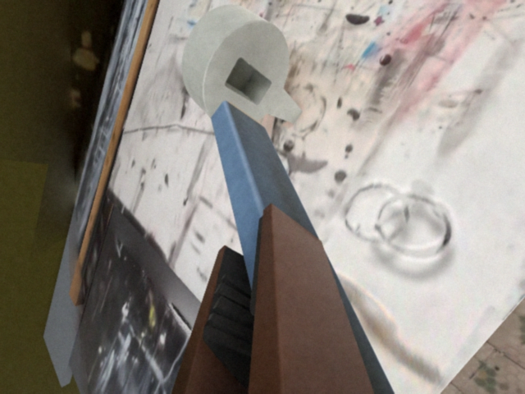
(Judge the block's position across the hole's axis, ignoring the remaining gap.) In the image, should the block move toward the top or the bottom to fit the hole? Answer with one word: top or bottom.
top
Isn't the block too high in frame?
No
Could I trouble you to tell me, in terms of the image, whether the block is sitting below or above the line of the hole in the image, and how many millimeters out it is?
Below, 25.4 mm
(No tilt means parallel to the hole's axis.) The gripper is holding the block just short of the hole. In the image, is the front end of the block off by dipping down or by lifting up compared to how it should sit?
up
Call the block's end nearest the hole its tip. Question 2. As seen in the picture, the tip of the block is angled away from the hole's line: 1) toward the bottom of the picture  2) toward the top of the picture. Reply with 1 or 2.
2
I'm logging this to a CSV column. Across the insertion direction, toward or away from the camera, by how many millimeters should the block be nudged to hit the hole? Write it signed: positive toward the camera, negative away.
-16.3
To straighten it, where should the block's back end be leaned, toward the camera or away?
It should be leaned away from the camera.
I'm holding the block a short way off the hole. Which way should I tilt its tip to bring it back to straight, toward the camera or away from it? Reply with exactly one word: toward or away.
toward
